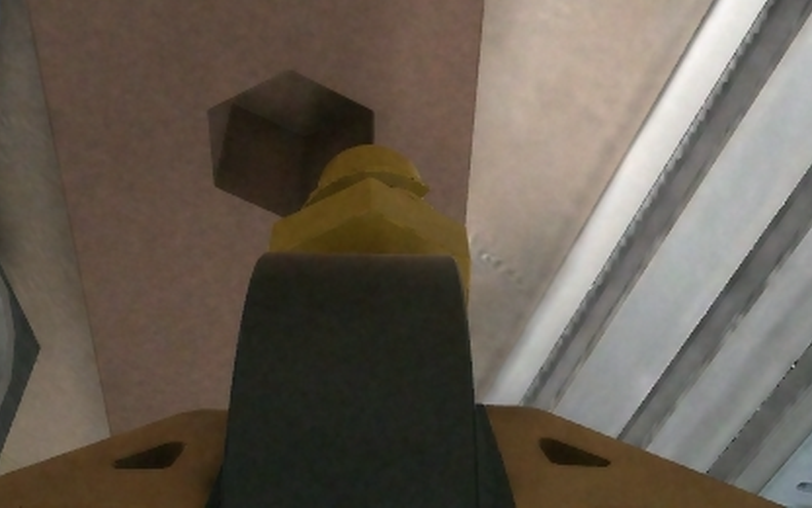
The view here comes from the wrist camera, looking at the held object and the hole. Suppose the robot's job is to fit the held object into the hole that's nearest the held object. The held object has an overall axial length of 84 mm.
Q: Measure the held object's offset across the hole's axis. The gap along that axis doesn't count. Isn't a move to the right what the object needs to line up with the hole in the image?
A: No
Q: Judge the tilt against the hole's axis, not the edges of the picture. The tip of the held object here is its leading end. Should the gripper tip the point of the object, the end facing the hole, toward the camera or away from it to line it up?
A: Toward the camera
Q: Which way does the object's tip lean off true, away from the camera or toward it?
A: Away
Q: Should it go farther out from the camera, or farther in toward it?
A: Farther out from the camera, 3.0 mm.
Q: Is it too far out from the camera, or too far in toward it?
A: Too far in toward the camera, 3.0 mm.
